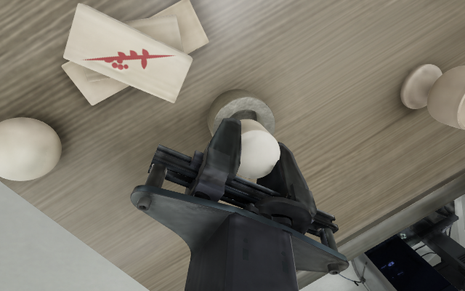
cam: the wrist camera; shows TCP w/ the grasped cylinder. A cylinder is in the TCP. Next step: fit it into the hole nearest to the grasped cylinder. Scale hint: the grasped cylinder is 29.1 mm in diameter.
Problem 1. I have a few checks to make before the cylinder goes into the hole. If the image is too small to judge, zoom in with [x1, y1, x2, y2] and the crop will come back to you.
[190, 80, 290, 180]
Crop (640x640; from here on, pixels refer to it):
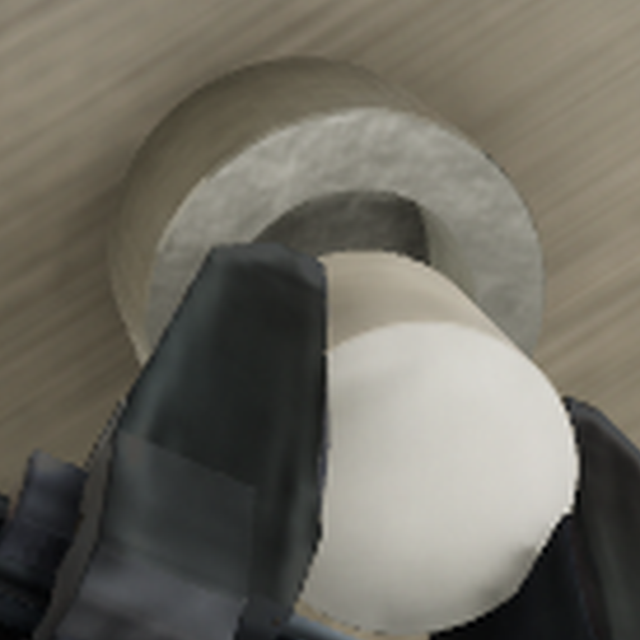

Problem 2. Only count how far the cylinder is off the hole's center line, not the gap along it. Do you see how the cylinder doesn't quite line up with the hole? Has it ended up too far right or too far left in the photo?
It's ended up too far left.

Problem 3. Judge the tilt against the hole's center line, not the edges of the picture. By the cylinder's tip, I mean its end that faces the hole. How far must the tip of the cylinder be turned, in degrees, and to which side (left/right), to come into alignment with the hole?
6 degrees, left

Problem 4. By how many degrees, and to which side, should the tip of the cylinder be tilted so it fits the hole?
6° to the left

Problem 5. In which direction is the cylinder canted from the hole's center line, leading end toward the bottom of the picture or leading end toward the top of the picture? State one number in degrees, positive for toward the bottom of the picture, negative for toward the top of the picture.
7

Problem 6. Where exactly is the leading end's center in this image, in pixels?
(357, 387)

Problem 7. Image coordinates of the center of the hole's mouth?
(350, 317)

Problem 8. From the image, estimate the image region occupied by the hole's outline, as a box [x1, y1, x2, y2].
[221, 189, 475, 437]

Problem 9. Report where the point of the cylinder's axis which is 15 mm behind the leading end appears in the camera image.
(384, 431)

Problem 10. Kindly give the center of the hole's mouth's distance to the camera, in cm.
19.3 cm

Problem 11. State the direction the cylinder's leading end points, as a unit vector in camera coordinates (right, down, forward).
[-0.13, -0.30, 0.94]

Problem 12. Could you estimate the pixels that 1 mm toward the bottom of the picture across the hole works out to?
8.1

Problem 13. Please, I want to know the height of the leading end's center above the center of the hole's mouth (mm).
20

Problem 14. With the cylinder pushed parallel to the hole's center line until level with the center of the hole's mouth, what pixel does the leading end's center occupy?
(309, 319)

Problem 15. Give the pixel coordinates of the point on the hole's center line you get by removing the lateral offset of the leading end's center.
(401, 384)
